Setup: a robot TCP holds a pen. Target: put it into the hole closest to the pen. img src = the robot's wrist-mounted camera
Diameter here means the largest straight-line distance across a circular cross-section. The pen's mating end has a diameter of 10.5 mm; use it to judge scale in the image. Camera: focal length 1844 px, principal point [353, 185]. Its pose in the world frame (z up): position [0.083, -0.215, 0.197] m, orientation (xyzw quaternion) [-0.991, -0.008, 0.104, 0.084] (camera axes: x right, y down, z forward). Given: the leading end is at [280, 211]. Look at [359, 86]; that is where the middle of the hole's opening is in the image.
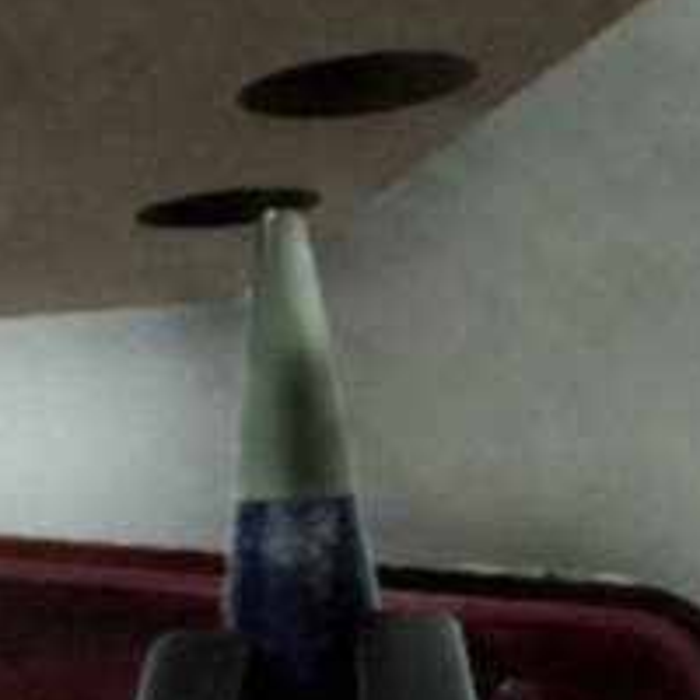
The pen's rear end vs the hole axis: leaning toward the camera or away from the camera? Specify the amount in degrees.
5° away

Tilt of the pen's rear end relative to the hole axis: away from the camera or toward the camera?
Away
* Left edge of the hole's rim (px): [237, 101]
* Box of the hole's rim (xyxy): [238, 51, 480, 118]
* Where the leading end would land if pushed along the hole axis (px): [268, 113]
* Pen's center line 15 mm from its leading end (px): [291, 435]
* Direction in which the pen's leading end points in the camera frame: [-0.06, -0.99, 0.12]

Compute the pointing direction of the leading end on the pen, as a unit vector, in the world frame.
[-0.08, 0.99, 0.07]
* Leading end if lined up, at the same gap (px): [371, 187]

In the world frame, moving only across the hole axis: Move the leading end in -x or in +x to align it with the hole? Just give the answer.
+x

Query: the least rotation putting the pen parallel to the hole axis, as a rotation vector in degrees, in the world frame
[-4, -1, 5]

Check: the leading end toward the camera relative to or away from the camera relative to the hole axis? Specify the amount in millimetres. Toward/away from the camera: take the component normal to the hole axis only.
4.5 mm away

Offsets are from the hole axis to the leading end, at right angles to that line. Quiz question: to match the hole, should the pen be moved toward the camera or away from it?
Toward it

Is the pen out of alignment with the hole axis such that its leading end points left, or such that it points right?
Right

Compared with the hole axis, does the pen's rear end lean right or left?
Left
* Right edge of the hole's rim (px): [480, 72]
